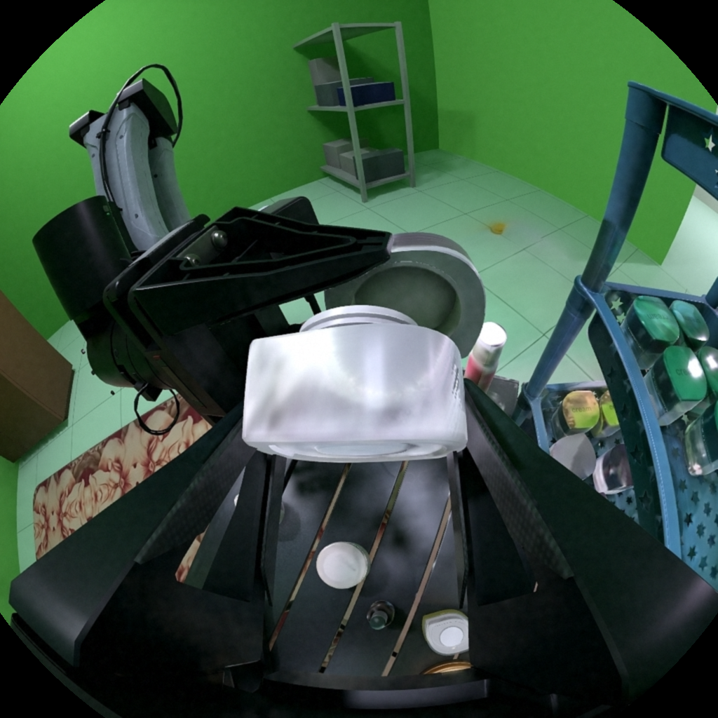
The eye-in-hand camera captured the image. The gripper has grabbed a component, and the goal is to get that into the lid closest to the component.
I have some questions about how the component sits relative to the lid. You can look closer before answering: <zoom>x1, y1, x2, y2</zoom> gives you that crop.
<zoom>230, 130, 570, 470</zoom>
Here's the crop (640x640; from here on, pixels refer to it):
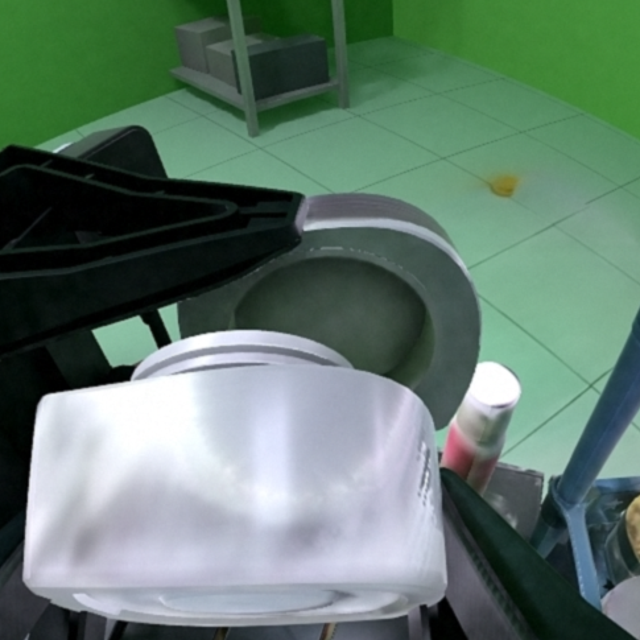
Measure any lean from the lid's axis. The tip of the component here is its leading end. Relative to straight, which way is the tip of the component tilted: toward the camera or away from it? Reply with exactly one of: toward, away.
toward
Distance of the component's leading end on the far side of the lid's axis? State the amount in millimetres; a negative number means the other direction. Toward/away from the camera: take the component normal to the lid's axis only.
-3.4
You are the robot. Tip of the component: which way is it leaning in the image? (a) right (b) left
b
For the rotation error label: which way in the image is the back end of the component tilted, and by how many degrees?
Right, 5°
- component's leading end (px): [244, 395]
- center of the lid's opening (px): [331, 349]
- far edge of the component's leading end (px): [246, 441]
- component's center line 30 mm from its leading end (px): [246, 590]
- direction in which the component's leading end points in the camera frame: [0.00, -0.91, 0.41]
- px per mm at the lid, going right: 5.5
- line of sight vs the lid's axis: 38°
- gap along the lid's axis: 17.4 mm
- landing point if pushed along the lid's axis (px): [254, 329]
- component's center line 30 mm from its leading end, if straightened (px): [221, 563]
